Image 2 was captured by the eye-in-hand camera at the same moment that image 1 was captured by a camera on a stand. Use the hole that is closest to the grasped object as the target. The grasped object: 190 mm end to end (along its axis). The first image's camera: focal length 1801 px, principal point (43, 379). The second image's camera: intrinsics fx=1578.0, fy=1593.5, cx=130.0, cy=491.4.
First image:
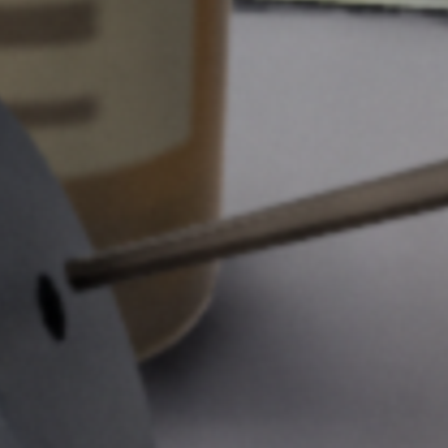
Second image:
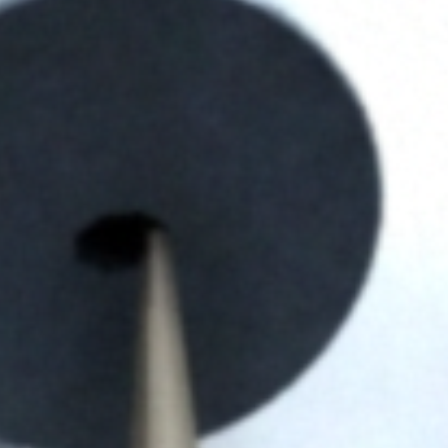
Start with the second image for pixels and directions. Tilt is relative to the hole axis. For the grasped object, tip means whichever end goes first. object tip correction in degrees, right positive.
-9.1
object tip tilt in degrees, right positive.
9.1
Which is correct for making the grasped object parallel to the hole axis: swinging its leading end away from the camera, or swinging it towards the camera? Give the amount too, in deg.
2.9° away
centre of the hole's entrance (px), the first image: (51, 307)
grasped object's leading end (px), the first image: (70, 276)
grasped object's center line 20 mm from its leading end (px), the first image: (295, 220)
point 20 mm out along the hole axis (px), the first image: (270, 217)
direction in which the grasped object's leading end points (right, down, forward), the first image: [-0.91, 0.21, 0.37]
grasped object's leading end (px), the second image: (156, 243)
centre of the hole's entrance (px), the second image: (122, 242)
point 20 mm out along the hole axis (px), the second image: (162, 378)
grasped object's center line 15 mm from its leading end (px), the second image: (161, 360)
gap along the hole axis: 2.1 mm
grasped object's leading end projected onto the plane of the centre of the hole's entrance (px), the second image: (152, 231)
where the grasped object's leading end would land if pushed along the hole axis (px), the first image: (49, 285)
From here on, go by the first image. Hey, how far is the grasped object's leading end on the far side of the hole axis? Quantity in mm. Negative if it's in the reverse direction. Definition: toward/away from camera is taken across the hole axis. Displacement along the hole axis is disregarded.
2.0
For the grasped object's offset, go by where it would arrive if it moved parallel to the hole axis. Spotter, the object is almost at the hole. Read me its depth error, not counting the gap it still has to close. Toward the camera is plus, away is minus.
-2.0 mm
